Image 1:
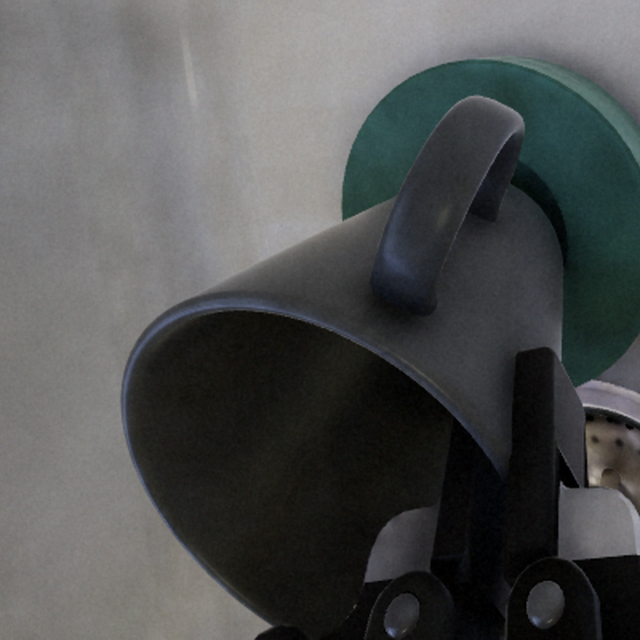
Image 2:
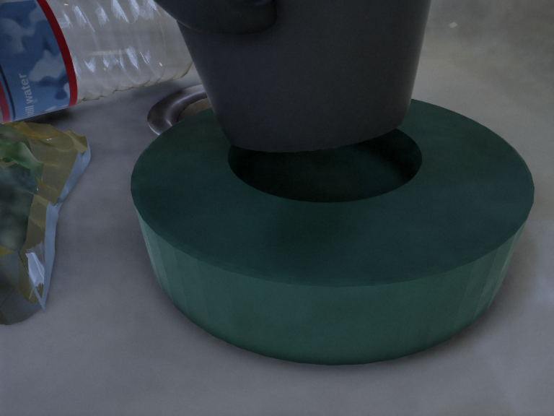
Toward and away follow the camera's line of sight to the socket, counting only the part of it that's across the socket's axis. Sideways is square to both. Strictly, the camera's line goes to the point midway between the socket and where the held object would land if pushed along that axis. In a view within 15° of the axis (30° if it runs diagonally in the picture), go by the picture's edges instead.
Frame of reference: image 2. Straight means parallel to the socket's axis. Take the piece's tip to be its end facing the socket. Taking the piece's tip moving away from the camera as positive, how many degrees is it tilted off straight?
-8.7°

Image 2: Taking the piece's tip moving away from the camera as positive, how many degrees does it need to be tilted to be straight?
8.7°

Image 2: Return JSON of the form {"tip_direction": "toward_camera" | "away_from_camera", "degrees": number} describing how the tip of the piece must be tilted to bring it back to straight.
{"tip_direction": "away_from_camera", "degrees": 8.7}

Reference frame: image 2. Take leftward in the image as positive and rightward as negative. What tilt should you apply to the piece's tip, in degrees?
6.4°

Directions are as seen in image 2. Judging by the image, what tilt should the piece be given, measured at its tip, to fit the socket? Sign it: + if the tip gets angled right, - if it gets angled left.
-6.4°

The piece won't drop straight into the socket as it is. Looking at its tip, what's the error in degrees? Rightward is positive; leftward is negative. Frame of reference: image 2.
+6.4°

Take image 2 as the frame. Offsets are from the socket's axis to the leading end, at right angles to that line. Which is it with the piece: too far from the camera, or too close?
Too far from the camera, 2 mm.

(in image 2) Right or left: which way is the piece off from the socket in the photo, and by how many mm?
Left, 3 mm

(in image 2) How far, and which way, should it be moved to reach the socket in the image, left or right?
3 mm right
